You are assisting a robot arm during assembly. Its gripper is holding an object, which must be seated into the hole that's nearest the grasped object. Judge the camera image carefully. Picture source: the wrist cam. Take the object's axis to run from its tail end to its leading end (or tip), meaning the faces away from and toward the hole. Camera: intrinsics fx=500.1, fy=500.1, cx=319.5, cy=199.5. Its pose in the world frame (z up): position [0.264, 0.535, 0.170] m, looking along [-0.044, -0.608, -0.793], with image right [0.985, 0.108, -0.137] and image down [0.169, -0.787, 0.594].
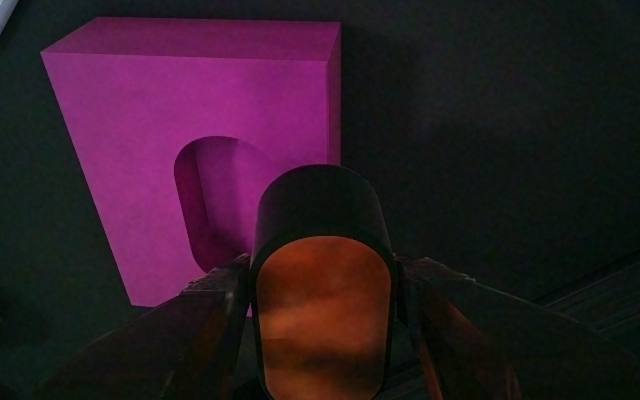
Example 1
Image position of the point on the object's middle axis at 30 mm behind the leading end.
(323, 326)

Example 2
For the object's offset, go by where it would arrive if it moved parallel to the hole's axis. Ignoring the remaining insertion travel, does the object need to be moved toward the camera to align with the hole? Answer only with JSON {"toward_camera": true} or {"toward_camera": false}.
{"toward_camera": false}

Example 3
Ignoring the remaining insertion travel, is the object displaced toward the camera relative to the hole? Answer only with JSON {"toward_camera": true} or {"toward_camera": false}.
{"toward_camera": true}

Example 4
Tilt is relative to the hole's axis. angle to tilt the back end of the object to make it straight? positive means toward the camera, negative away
-8°

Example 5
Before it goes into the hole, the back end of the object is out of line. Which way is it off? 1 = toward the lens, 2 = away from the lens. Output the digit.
1

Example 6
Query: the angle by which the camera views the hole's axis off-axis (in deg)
43°

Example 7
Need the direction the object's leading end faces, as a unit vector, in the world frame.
[-0.16, -0.11, -0.98]

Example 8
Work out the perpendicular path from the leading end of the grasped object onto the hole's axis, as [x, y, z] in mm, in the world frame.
[-33.0, -7.5, 0.0]

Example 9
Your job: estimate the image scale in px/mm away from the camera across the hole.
2.1

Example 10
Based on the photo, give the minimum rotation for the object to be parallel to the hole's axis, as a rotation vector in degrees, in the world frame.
[7, -9, 0]

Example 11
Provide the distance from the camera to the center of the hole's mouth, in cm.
18.3 cm

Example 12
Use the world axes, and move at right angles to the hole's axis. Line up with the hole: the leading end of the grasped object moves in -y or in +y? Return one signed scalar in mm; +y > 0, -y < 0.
-7

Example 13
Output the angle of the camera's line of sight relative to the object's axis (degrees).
38°

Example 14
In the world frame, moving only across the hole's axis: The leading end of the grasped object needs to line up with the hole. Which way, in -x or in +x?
-x

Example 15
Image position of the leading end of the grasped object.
(319, 257)

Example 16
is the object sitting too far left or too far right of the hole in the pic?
too far right

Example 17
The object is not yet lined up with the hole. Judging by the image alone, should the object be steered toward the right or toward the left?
Toward the left

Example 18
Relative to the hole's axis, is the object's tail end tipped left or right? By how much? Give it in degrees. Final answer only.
Right, 8°

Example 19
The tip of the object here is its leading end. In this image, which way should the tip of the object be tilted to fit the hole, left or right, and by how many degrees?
Right, 8 degrees

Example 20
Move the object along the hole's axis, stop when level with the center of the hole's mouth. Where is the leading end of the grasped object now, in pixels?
(326, 221)

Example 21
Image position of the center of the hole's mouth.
(234, 221)

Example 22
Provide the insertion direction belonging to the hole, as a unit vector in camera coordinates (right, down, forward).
[0.14, -0.59, 0.79]

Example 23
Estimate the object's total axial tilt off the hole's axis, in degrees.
11°

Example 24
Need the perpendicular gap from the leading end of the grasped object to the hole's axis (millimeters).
34 mm
